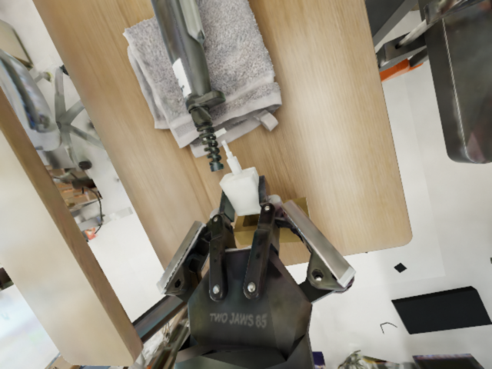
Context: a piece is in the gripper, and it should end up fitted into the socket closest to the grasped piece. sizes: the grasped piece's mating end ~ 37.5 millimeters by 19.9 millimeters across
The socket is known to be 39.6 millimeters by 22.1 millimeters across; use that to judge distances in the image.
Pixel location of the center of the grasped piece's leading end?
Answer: (256, 214)

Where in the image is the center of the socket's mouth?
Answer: (258, 218)

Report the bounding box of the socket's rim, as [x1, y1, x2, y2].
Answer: [241, 209, 273, 227]

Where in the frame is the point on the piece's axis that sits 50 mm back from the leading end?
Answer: (239, 180)

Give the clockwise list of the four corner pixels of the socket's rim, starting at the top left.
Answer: (245, 213), (273, 209), (273, 223), (241, 227)

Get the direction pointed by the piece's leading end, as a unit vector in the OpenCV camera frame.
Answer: [0.38, 0.80, 0.47]

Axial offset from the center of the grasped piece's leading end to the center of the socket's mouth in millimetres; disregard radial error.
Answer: 9.8 mm

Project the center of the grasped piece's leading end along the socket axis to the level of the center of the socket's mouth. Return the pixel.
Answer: (258, 219)

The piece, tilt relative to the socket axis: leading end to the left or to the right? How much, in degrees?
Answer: left, 1°

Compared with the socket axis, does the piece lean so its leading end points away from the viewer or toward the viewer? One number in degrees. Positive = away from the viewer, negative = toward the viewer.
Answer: -2

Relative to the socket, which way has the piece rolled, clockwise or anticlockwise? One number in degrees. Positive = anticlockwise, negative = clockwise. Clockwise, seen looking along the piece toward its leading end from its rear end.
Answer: -1

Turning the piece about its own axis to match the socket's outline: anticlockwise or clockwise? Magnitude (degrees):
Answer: anticlockwise, 1°

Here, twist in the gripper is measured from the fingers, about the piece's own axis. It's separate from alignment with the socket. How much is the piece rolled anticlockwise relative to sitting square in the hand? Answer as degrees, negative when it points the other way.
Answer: -7

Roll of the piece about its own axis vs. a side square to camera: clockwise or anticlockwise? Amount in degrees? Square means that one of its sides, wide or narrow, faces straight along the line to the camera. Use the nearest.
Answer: clockwise, 29°
